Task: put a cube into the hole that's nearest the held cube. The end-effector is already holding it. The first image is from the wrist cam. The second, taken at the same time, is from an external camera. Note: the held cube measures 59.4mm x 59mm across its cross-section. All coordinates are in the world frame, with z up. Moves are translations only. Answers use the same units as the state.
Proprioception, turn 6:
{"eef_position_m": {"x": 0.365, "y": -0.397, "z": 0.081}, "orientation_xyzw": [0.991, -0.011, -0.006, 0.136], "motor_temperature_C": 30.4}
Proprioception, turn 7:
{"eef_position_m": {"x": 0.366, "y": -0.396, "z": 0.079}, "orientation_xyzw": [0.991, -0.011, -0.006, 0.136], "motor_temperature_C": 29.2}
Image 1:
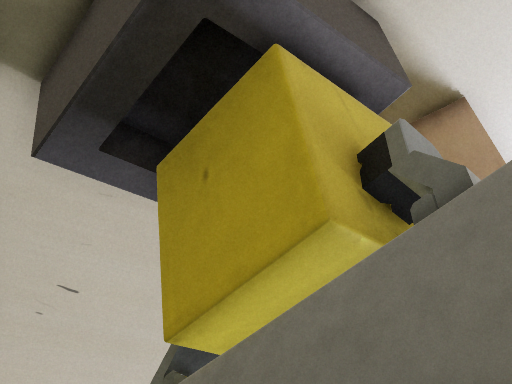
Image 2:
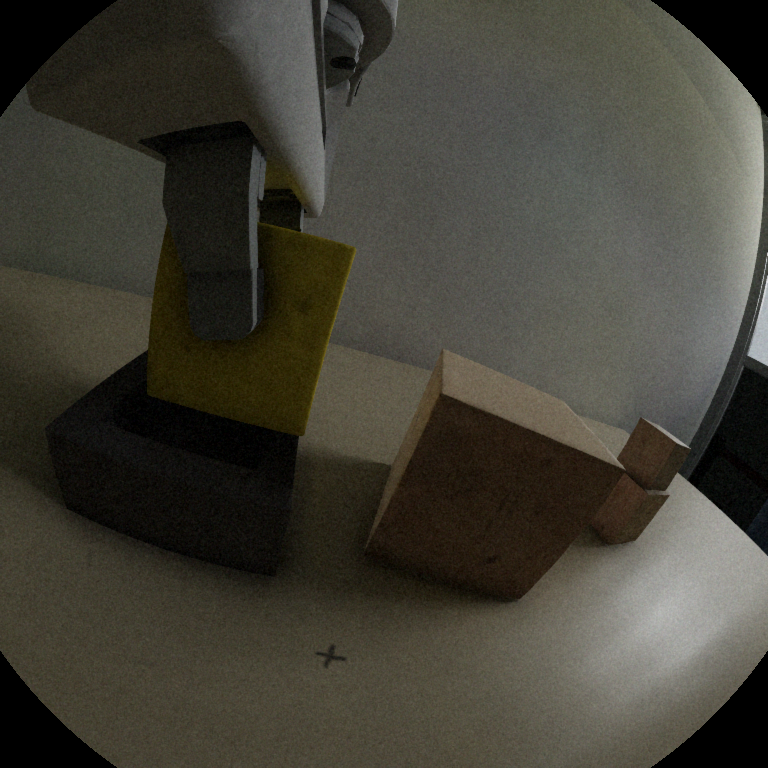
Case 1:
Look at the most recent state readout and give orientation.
[0.991, -0.011, -0.006, 0.136]
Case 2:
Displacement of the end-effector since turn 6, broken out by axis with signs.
{"x": 0.001, "y": 0.001, "z": -0.002}
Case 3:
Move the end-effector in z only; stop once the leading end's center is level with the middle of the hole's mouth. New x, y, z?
{"x": 0.366, "y": -0.396, "z": 0.069}
